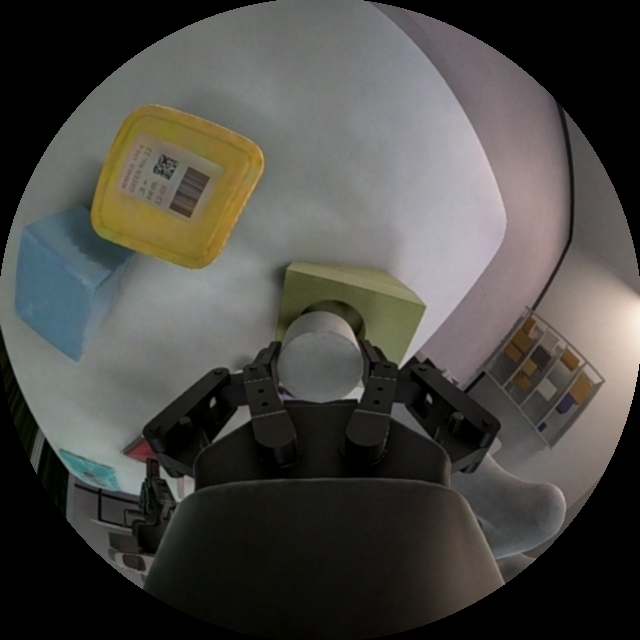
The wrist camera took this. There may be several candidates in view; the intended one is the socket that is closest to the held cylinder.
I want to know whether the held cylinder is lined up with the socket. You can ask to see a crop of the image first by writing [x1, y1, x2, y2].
[260, 240, 420, 400]
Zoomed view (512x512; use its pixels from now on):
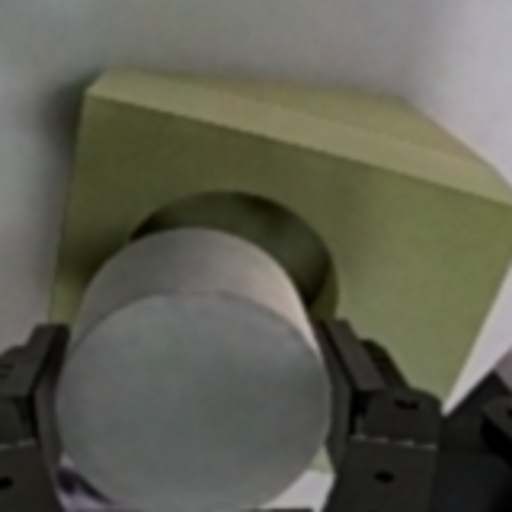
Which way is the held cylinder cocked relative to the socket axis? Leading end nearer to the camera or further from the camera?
further
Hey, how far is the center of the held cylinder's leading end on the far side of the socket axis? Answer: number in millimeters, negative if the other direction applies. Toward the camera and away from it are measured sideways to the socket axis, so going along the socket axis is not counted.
7.9
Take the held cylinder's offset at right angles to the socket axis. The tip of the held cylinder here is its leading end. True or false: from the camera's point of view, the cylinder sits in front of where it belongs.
False
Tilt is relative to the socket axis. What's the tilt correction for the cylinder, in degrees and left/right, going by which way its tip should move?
5.4° right
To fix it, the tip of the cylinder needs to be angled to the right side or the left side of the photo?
It needs to be angled to the right side.
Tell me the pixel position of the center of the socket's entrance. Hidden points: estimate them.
x=225, y=297
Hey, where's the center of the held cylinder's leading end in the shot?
x=190, y=335
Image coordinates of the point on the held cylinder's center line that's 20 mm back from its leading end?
x=192, y=376
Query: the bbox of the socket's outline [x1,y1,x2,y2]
[113, 190, 338, 388]
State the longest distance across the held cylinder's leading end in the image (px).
225 px
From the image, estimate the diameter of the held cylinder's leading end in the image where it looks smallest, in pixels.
202 px
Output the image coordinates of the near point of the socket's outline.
x=241, y=191
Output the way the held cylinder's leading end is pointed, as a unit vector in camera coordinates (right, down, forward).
[-0.02, -0.33, 0.94]
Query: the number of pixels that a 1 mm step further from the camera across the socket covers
3.6
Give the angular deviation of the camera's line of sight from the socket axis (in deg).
29.4 degrees
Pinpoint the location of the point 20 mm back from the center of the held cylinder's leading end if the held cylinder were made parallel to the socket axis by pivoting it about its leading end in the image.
x=182, y=384
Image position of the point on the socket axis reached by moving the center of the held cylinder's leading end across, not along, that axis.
x=223, y=311
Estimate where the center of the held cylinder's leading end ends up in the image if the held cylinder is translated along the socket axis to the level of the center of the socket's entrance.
x=193, y=320
